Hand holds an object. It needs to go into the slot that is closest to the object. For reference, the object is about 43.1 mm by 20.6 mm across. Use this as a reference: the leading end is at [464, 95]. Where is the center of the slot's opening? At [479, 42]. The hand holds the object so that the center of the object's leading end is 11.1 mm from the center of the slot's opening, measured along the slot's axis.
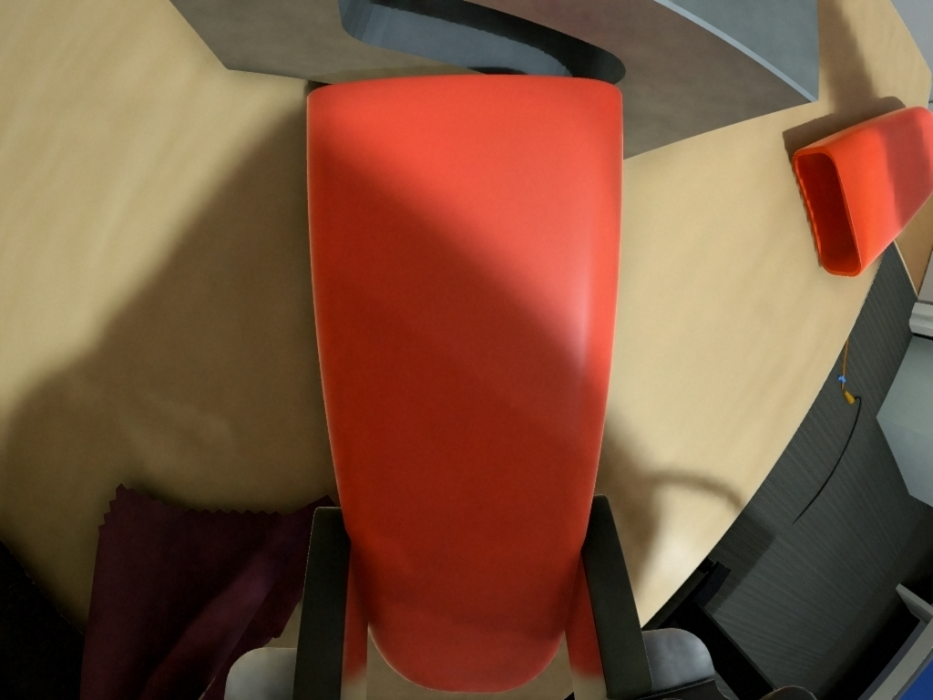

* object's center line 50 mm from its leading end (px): [465, 424]
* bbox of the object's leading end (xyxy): [309, 73, 621, 115]
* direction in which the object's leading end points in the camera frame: [0.00, -0.96, -0.28]
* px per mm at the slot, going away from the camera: 2.9
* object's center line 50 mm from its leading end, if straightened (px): [384, 429]
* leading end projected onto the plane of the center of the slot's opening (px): [481, 32]
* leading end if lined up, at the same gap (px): [462, 103]

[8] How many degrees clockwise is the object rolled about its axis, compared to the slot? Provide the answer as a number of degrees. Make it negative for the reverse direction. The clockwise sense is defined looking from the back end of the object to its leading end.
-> -12.6

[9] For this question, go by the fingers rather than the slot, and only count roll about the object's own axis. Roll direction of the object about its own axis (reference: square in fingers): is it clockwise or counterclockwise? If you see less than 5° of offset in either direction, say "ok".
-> counterclockwise

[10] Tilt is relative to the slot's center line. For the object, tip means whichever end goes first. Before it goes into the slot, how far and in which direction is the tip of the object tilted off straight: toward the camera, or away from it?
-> 5.8° toward the camera

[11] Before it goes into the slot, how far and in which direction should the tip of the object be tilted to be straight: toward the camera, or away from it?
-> 5.8° away from the camera

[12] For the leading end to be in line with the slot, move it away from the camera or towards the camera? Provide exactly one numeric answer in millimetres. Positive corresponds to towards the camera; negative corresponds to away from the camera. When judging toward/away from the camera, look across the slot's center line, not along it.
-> -3.4

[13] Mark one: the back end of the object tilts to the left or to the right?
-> right

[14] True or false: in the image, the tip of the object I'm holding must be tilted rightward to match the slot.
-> True

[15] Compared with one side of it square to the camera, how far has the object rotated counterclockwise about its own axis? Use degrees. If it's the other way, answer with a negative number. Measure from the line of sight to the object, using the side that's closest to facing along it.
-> 3.4
